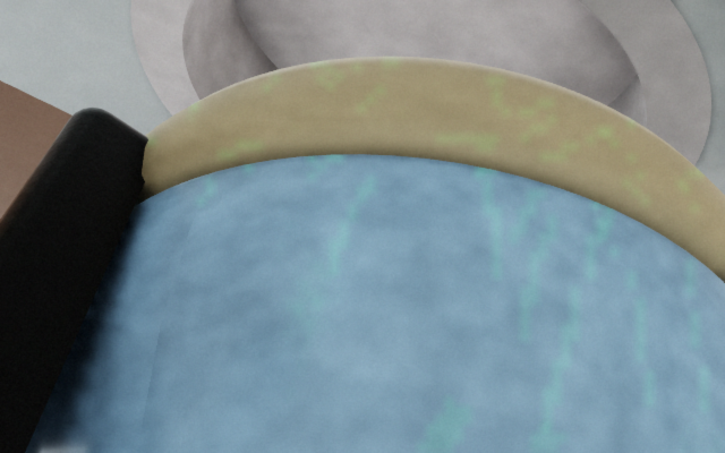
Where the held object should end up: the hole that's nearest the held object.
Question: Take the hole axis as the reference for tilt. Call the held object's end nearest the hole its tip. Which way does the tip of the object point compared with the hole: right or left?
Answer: Left
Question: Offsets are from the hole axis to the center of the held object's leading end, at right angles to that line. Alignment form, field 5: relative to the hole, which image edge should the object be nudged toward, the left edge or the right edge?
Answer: Left edge
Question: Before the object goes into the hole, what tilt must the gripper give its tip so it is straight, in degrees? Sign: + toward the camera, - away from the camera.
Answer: +16.3°
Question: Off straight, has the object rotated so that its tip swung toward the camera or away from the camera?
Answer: Away from the camera
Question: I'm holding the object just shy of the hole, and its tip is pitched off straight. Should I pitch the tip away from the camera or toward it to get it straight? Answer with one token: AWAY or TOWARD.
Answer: TOWARD
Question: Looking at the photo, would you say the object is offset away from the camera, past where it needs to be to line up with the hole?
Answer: No
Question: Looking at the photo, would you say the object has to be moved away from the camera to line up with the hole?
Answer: Yes
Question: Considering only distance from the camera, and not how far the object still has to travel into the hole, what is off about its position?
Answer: It is too close to the camera
